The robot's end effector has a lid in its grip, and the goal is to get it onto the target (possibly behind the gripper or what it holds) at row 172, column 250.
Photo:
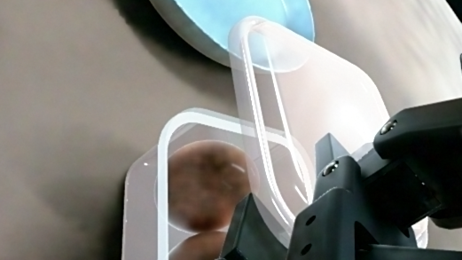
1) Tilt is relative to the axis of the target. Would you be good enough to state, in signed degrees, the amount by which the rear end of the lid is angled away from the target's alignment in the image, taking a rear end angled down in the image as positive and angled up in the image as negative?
-6°
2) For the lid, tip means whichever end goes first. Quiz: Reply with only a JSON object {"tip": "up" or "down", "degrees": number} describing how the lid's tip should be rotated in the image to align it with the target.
{"tip": "up", "degrees": 6}
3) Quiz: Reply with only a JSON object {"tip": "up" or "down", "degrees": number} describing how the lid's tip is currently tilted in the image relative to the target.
{"tip": "down", "degrees": 6}
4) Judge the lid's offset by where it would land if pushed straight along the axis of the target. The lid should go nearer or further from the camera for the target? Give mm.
Nearer, 7 mm.
